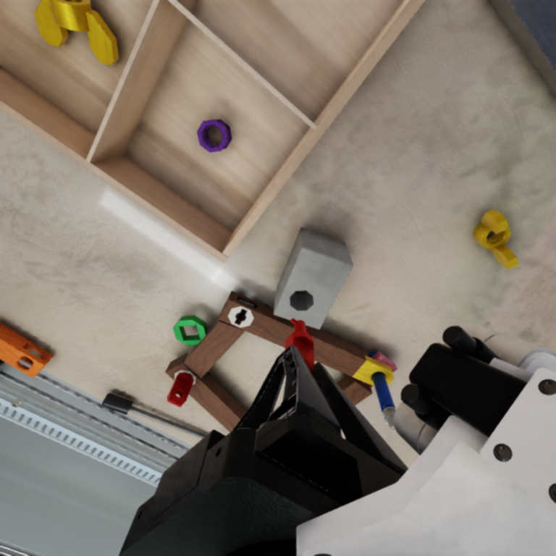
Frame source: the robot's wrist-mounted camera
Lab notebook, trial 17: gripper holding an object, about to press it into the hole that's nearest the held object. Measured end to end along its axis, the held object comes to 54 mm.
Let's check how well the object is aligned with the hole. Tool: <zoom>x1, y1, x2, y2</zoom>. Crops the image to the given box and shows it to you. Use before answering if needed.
<zoom>250, 270, 350, 370</zoom>
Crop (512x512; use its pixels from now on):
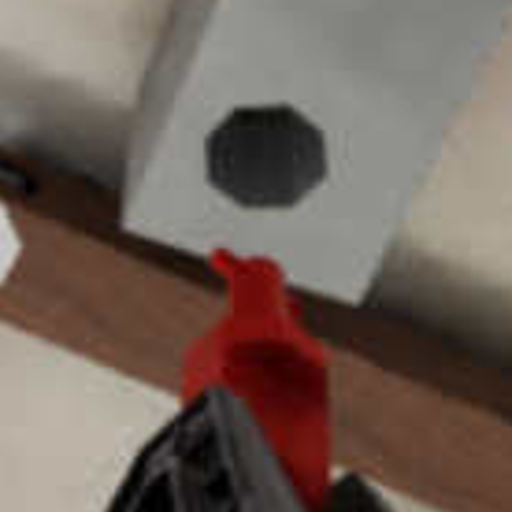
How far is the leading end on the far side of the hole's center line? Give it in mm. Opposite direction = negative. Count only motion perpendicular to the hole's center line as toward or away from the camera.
-1.7
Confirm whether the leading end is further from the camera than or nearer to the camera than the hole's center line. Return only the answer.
nearer
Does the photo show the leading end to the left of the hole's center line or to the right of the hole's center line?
left
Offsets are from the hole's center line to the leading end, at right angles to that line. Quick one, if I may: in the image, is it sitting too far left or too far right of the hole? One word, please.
left
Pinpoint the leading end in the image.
(257, 273)
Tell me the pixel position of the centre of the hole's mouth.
(265, 158)
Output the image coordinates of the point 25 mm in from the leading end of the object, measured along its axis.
(256, 390)
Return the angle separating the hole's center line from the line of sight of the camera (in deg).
32.0 deg
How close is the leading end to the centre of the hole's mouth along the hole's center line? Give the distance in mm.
33.3 mm
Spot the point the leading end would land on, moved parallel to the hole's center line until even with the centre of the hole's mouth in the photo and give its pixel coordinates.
(255, 148)
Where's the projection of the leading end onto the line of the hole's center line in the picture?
(268, 283)
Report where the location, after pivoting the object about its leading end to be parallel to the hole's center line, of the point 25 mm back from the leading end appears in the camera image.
(258, 391)
